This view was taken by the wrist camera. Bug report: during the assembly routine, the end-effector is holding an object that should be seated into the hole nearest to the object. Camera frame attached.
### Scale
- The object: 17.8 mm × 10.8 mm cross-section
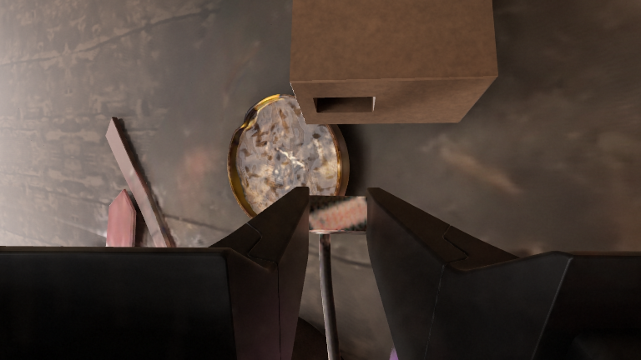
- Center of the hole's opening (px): (344, 105)
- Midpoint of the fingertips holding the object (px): (332, 203)
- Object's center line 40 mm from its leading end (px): (333, 339)
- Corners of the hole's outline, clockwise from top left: (312, 97), (375, 96), (373, 112), (316, 112)
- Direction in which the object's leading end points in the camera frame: [0.04, -0.97, 0.26]
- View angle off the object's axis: 78.2°
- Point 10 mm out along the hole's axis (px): (344, 135)
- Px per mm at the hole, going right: 3.1
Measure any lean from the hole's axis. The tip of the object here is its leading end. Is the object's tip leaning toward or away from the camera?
It's leaning away from the camera.
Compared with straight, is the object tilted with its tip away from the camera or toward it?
It's tilted with its tip away from the camera.
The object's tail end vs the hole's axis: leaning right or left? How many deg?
Left, 0.9°
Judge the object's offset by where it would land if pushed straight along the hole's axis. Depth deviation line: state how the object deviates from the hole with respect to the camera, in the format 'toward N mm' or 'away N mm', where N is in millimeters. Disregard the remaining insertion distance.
away 2.2 mm
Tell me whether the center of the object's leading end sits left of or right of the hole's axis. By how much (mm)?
Left, 1.8 mm
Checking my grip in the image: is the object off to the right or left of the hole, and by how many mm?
Left, 1.8 mm
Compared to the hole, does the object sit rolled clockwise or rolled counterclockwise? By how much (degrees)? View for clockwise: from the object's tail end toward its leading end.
Counterclockwise, 0.1°
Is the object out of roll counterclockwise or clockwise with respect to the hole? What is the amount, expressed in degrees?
Counterclockwise, 0.1°
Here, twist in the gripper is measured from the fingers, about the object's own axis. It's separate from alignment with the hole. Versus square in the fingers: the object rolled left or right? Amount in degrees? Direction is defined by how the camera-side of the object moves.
Left, 7.2°
